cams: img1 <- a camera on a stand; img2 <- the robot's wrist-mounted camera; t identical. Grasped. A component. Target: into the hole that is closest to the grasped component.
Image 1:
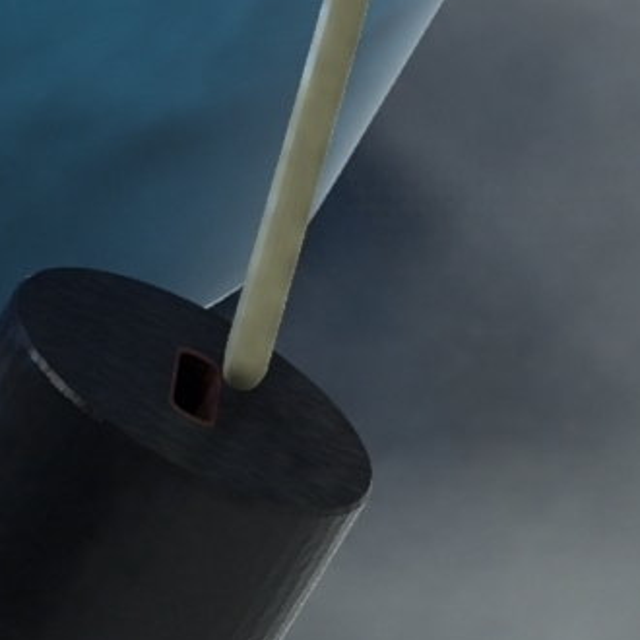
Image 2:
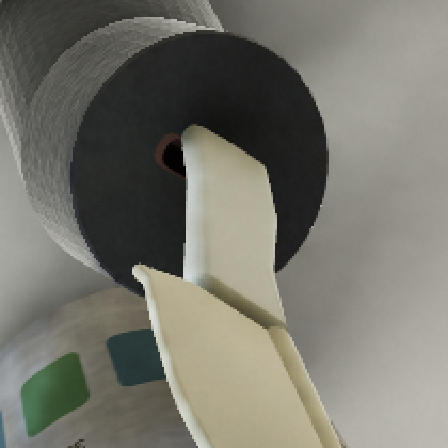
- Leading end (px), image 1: (237, 389)
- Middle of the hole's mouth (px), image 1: (196, 386)
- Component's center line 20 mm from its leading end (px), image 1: (299, 171)
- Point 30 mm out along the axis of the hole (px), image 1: (360, 109)
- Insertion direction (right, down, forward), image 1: [-0.50, 0.79, 0.35]
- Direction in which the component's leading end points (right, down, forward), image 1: [-0.28, 0.96, 0.10]
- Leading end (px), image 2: (223, 151)
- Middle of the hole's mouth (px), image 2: (204, 171)
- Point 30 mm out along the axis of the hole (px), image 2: (311, 213)
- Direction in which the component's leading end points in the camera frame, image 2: [0.03, -0.18, 0.98]
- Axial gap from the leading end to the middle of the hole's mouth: 1.7 mm
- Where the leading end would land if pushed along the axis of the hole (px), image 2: (217, 149)
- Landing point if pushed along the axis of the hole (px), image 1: (228, 404)
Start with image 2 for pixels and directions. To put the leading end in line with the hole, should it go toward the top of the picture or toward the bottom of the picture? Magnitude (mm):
3.2 mm down
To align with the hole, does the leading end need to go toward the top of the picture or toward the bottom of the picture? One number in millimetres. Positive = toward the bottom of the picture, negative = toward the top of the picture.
3.2
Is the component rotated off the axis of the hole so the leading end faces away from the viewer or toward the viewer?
Away
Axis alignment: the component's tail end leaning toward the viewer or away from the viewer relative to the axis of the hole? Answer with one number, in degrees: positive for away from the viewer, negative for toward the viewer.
-19
